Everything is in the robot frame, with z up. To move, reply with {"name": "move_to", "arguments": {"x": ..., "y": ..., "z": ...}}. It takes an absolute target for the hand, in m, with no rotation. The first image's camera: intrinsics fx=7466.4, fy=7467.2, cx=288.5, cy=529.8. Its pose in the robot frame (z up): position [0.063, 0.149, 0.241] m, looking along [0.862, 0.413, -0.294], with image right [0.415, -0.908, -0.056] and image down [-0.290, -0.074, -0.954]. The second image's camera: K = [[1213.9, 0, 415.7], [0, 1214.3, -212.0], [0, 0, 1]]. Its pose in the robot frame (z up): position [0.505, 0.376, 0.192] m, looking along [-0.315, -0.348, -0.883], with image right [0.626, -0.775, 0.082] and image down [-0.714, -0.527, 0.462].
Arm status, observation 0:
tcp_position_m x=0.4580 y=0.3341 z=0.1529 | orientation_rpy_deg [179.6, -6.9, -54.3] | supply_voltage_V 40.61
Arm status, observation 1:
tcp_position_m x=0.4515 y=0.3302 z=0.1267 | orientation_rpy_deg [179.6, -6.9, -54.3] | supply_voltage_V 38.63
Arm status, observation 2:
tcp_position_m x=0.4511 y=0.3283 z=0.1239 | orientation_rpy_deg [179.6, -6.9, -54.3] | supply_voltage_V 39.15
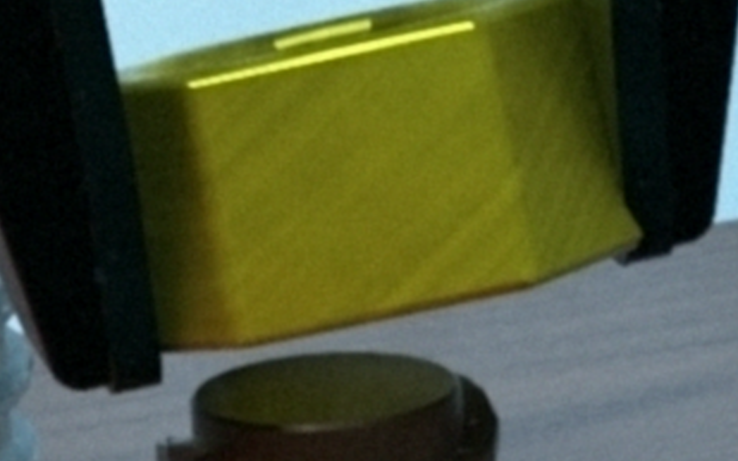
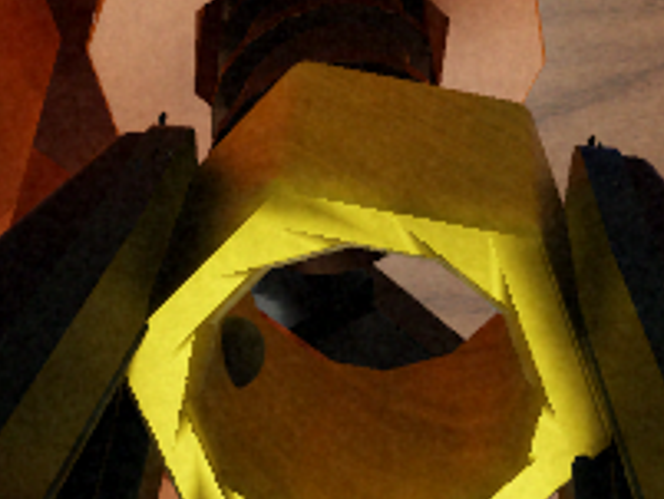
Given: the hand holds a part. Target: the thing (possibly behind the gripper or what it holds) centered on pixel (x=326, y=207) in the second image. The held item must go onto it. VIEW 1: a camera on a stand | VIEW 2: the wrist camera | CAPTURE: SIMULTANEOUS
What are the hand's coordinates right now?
x=0.4511 y=0.3283 z=0.1239
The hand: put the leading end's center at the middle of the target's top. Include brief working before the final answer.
Now at x=0.4511 y=0.3283 z=0.1239
Move by x=-0.0029 y=0.0026 z=-0.0047
x: 0.4511 - 0.0029 = 0.4482
y: 0.3283 + 0.0026 = 0.3309
z: 0.1239 - 0.0047 = 0.1192
Answer: {"name": "move_to", "arguments": {"x": 0.4482, "y": 0.3309, "z": 0.1192}}
